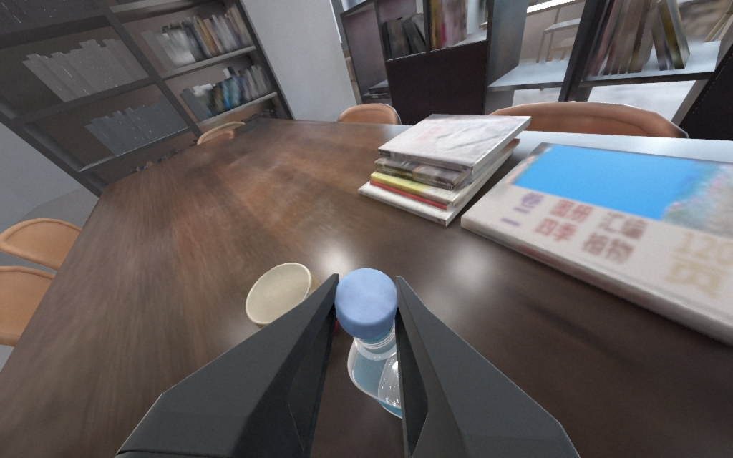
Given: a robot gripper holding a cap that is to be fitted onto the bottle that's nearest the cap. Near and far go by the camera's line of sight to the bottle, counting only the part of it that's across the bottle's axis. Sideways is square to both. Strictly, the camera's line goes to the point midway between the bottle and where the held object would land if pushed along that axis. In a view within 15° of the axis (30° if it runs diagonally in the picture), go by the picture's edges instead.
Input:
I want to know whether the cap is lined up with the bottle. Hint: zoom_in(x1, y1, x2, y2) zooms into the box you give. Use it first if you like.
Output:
zoom_in(290, 260, 410, 380)
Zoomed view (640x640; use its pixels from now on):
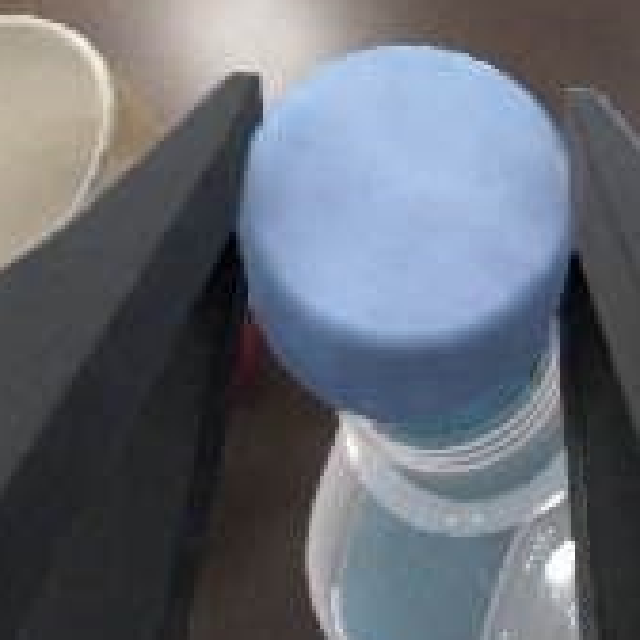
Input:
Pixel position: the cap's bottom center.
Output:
[405, 260]
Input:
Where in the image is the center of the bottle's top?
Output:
[437, 314]
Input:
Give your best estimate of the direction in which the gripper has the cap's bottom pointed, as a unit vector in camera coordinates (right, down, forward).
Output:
[-0.01, 0.71, 0.70]
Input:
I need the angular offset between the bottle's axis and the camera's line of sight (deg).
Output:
29 degrees
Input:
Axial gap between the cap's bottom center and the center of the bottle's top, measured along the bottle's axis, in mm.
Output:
13.2 mm
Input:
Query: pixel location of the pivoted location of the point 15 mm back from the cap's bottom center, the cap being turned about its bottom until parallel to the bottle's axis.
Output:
[362, 179]
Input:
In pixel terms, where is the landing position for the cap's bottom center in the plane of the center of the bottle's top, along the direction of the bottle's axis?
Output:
[437, 320]
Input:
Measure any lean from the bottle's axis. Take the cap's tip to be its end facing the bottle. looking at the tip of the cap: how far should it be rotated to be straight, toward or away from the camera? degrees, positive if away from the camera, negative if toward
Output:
-9°
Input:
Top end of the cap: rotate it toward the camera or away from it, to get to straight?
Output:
Away
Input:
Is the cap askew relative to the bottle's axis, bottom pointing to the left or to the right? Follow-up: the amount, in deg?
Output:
left, 13 degrees
